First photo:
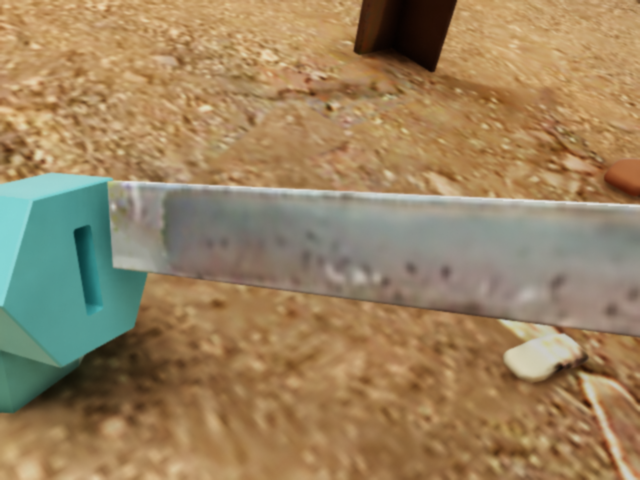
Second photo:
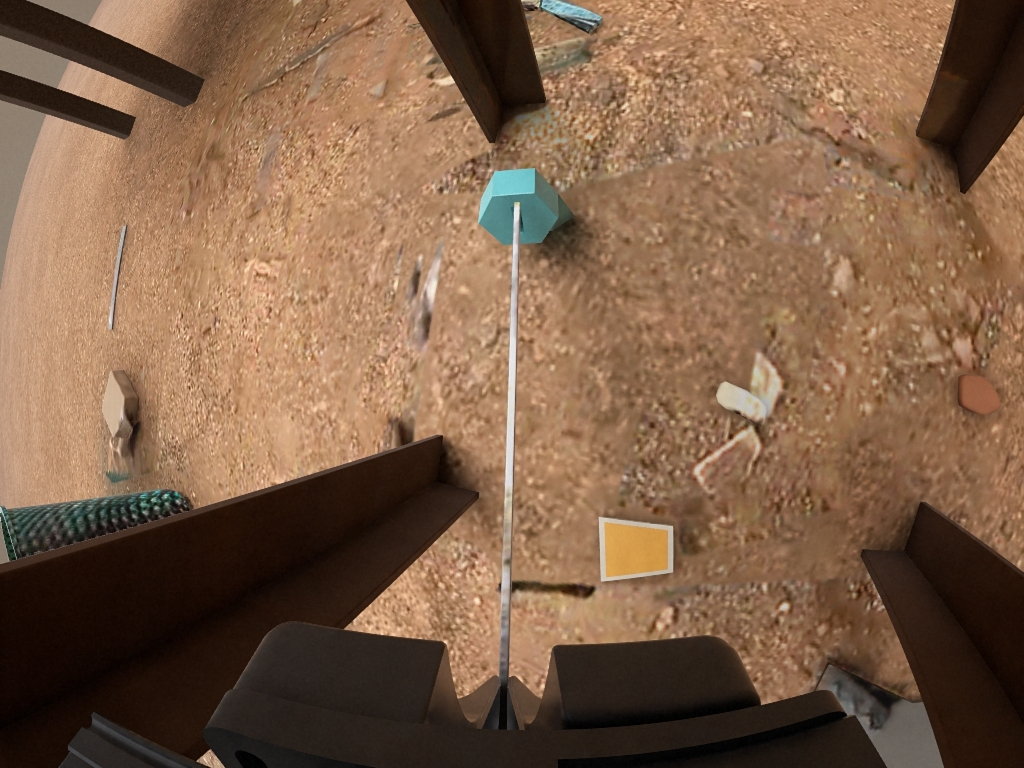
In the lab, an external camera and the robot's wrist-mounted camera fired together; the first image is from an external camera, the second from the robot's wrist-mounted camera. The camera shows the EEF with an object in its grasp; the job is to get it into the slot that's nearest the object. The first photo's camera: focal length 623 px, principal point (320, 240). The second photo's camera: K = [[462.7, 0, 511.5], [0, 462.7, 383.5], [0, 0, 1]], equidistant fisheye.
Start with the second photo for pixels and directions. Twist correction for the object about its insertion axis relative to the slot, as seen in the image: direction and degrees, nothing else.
counterclockwise 7°
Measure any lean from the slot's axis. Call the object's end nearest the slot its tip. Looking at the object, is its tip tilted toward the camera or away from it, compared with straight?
away
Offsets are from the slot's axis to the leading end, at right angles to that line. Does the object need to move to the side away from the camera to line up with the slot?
Yes
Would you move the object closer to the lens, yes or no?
No
